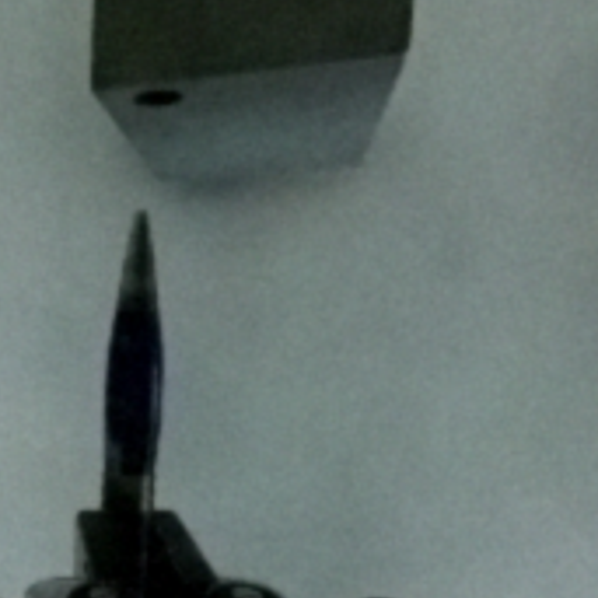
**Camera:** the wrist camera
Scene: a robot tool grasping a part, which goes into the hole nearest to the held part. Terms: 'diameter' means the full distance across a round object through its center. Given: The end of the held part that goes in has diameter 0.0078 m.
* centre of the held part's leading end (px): (140, 211)
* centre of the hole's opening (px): (157, 98)
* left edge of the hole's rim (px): (131, 100)
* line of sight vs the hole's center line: 73°
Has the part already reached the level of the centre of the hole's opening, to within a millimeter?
no
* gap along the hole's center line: 20.0 mm
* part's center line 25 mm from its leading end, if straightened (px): (135, 341)
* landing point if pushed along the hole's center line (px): (145, 102)
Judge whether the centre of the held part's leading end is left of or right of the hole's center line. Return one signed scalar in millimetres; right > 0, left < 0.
-2.2
